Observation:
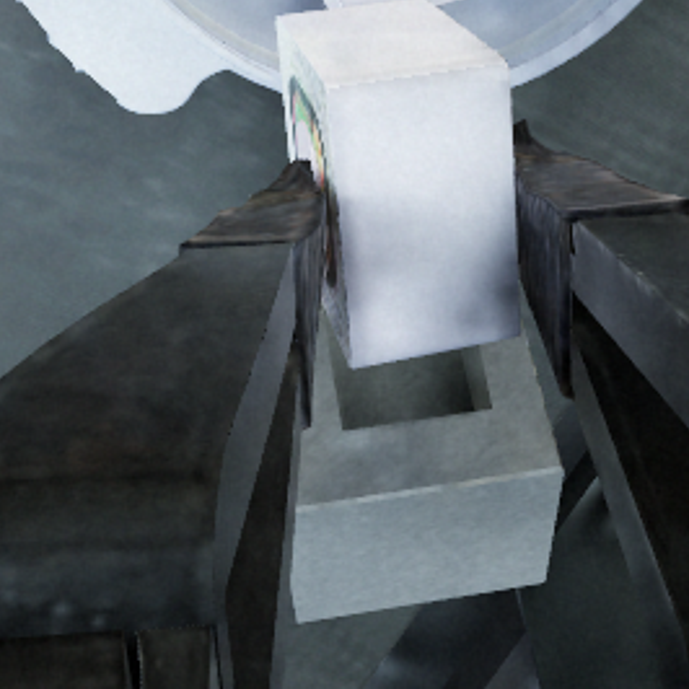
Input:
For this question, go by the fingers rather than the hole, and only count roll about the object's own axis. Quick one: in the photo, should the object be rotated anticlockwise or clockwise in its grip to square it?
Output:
It should be rotated clockwise in its grip.
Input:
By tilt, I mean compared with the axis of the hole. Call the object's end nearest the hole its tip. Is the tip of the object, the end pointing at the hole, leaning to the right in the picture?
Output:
Yes
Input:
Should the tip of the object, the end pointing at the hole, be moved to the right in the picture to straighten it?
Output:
No
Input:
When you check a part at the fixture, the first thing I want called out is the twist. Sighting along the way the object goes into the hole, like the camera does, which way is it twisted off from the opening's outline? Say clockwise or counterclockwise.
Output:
counterclockwise
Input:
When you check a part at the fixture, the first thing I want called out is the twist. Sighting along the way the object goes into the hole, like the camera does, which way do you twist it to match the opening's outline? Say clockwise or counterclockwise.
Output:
clockwise
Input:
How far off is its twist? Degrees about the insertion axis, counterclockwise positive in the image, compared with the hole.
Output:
+7
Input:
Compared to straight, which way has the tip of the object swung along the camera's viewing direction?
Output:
Toward the camera
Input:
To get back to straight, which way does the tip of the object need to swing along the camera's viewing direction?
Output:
Away from the camera
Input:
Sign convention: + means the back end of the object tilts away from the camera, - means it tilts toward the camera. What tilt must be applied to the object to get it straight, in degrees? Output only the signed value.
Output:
-27
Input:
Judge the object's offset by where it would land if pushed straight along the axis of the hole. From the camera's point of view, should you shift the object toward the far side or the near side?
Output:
The far side
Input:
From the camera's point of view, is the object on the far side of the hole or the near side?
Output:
The near side
